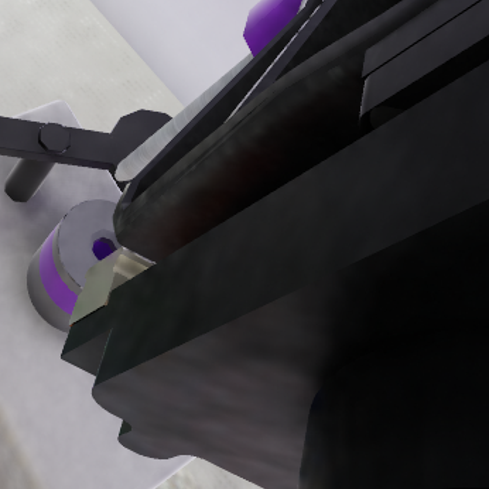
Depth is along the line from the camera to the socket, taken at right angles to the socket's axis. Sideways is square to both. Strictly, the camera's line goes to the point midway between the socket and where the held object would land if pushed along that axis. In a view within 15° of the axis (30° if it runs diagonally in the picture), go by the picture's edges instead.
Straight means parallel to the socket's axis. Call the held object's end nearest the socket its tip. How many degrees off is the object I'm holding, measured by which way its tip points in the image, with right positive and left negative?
-7°
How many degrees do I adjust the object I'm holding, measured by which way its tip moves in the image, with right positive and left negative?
7°
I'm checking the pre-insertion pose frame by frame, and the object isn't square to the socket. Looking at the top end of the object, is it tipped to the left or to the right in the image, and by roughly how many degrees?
To the right, about 7°
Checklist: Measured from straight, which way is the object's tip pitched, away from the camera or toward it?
The tip is pitched 2° away from the camera.
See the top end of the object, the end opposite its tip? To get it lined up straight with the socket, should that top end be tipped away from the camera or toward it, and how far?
Away from the camera, 2 degrees.
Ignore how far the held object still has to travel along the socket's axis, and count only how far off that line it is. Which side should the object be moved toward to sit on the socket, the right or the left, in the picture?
right
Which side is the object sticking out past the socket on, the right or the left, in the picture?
left
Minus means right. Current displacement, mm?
9.4 mm
